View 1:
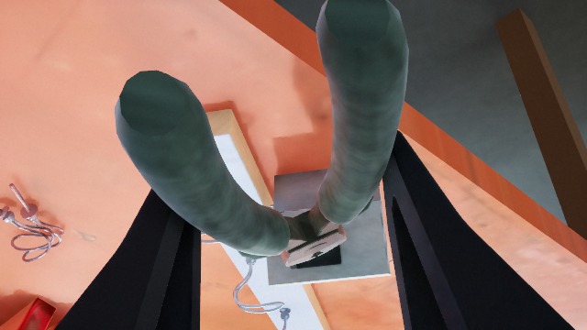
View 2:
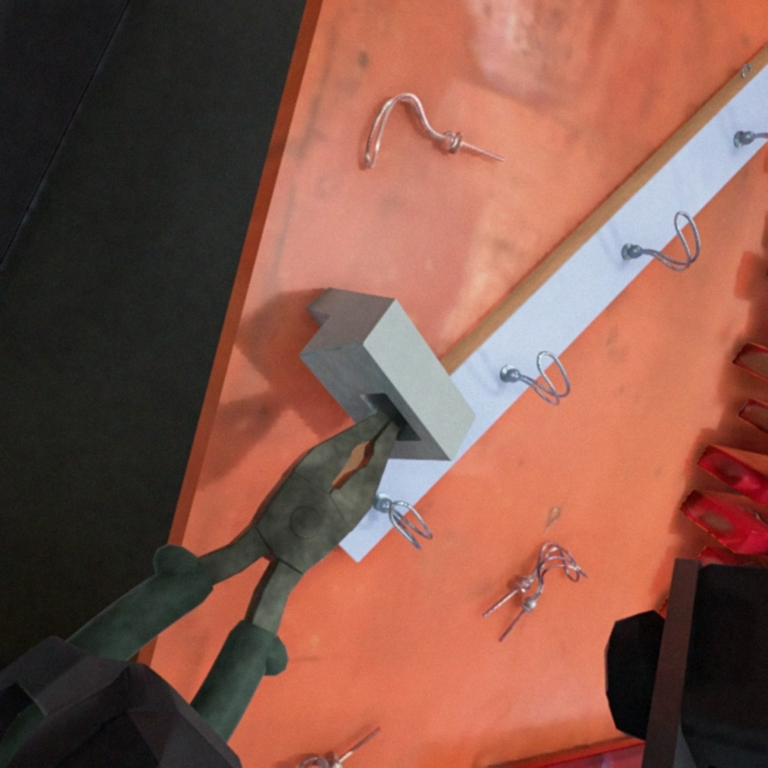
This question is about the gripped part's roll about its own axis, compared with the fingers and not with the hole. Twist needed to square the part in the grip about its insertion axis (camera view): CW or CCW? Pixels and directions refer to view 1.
CW

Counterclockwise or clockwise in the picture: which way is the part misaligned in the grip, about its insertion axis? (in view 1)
counterclockwise

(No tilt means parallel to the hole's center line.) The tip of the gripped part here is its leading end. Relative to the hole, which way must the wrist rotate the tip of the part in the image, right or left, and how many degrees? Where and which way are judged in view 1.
Right, 7 degrees

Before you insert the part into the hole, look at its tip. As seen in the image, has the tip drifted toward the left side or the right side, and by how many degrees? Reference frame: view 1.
The left side, 7 degrees

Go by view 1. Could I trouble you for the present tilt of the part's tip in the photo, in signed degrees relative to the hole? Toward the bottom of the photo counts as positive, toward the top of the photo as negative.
+4°

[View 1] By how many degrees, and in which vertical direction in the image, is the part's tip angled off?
4° down

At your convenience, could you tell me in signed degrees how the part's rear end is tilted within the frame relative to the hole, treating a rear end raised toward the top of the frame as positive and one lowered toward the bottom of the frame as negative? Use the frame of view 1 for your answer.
+4°

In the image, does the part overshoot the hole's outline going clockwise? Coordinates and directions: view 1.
No.

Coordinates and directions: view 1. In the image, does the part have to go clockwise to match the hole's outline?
Yes.
